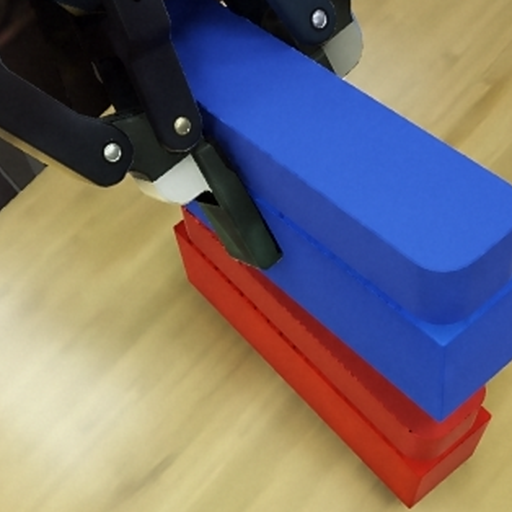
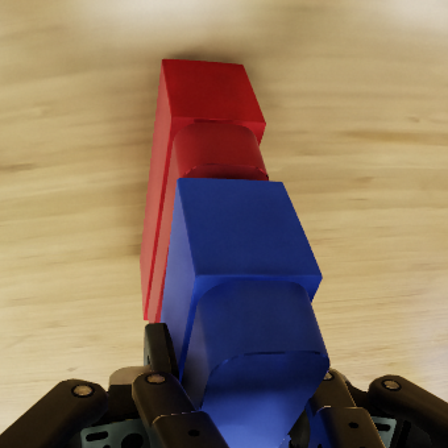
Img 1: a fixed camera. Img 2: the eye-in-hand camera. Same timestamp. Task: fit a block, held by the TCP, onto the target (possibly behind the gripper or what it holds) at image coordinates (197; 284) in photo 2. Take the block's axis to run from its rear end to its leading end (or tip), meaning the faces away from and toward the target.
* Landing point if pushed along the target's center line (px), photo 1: (320, 284)
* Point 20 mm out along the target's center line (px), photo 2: (203, 329)
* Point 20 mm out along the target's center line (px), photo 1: (320, 250)
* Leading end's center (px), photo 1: (319, 257)
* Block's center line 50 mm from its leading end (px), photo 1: (299, 133)
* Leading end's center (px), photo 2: (201, 319)
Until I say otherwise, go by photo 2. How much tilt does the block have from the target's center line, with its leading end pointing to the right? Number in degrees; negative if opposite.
-2
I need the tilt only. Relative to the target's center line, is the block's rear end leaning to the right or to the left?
Right
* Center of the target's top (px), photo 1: (320, 284)
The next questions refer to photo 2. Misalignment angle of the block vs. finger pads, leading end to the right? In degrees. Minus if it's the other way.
-2
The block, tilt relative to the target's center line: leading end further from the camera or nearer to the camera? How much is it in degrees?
Further, 8 deg
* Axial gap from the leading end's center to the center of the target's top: 16.1 mm
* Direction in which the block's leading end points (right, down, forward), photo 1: [0.21, 0.48, 0.85]
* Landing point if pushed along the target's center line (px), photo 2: (197, 283)
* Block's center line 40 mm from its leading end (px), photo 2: (217, 415)
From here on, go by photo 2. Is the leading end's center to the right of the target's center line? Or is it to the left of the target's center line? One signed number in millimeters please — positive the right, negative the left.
-0.2
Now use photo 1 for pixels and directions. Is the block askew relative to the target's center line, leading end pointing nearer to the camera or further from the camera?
Nearer
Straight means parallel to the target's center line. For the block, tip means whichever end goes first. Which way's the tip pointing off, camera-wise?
Toward the camera.
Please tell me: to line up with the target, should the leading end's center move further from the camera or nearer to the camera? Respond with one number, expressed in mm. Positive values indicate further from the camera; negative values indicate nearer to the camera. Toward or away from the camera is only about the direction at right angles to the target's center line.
0.1
